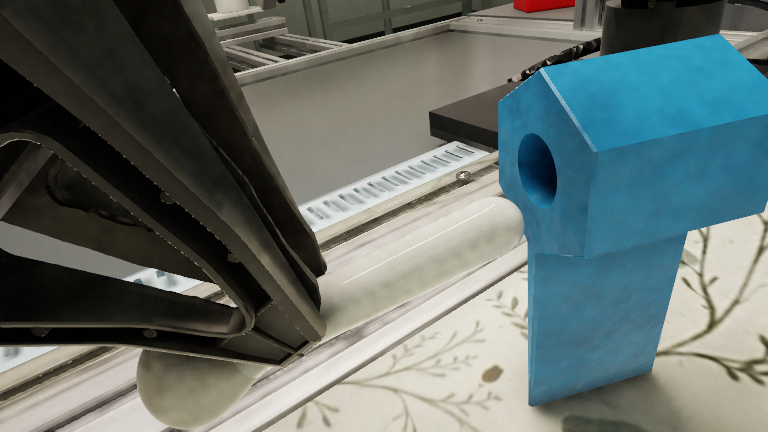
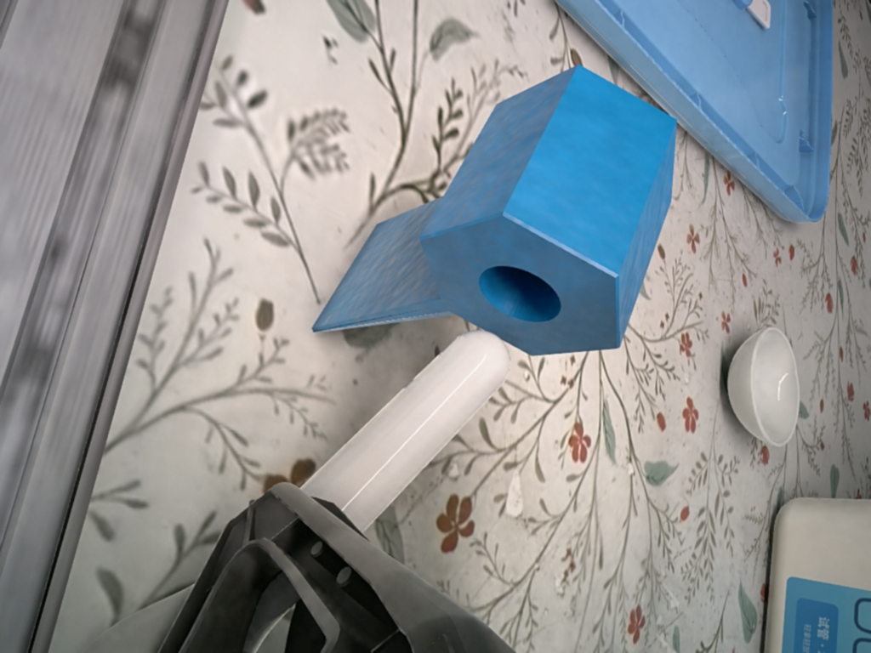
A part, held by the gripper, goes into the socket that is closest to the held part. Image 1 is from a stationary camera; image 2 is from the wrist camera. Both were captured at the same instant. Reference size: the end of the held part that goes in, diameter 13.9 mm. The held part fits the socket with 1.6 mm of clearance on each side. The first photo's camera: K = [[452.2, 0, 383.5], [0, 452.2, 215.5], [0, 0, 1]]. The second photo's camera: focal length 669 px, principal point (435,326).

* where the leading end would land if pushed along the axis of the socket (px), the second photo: (511,315)
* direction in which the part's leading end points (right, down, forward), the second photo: [0.70, -0.68, 0.22]
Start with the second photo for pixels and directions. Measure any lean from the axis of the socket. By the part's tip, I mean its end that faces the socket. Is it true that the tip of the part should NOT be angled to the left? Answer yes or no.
no
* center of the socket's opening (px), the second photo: (519,295)
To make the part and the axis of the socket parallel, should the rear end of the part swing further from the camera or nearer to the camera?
nearer
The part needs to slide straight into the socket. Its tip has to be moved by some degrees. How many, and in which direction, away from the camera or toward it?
12 degrees, away from the camera.
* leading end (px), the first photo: (521,212)
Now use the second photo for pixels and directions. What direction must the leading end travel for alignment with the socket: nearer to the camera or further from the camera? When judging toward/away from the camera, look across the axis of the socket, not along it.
nearer
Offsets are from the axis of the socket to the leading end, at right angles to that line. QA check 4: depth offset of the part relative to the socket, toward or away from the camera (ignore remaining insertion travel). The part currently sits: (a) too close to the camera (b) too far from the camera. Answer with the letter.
b
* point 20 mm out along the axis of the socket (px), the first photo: (452,189)
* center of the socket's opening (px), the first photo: (535,171)
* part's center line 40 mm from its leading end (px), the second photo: (357,483)
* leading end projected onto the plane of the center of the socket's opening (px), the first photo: (547,206)
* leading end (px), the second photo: (500,340)
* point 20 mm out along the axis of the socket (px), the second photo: (480,378)
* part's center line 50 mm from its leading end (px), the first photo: (326,306)
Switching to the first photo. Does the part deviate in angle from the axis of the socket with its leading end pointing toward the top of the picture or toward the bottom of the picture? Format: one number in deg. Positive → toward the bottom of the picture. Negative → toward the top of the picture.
-14
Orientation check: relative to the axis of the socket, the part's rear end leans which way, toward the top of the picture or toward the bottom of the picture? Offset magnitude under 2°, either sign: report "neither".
down
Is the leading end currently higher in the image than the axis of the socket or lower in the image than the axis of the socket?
lower
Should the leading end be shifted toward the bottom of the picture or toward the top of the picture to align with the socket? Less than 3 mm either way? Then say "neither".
up
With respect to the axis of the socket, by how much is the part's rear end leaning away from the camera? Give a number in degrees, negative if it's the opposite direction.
18
